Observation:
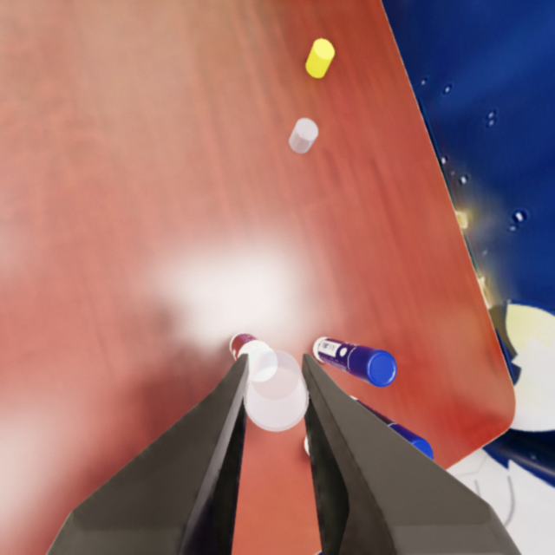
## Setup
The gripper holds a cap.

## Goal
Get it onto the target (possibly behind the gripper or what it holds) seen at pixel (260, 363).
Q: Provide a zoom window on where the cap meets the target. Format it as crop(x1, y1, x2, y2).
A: crop(210, 310, 330, 430)
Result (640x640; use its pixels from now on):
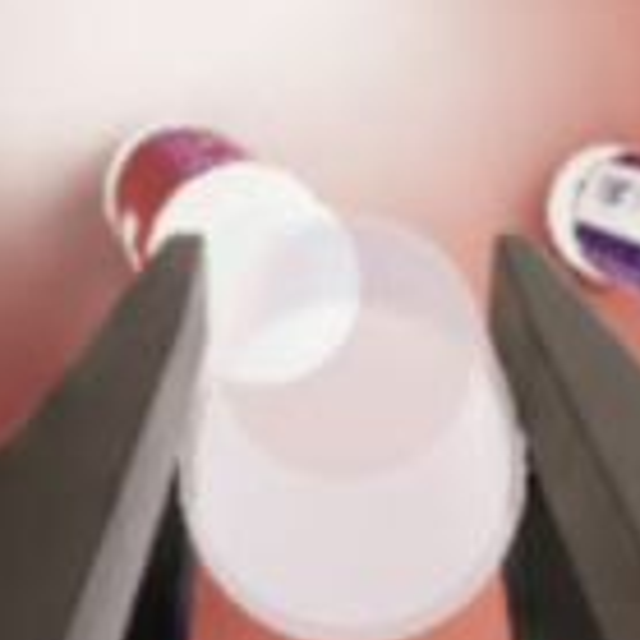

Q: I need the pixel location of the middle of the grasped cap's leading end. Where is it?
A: (346,352)

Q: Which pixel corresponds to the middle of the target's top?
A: (269,286)

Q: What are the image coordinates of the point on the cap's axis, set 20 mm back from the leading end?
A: (352,447)

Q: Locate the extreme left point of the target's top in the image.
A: (174,291)

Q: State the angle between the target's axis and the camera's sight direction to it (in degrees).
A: 16°

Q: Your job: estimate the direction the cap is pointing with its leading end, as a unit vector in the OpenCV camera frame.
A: [-0.03, 0.02, 1.00]

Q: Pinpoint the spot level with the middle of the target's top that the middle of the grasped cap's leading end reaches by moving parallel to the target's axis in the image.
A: (261,268)

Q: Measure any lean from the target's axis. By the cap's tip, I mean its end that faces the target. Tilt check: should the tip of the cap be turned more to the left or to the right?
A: left

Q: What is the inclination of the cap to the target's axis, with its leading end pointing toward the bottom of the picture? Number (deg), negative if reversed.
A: -6

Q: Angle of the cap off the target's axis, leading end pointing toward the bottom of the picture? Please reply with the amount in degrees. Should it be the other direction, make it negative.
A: -6

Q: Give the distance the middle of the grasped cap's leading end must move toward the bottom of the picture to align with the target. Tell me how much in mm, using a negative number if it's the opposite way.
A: 2.2

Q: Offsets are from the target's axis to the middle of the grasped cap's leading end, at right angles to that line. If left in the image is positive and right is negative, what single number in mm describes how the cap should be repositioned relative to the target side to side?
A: -1.0 mm

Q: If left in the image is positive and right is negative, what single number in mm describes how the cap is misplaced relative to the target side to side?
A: +1.0 mm
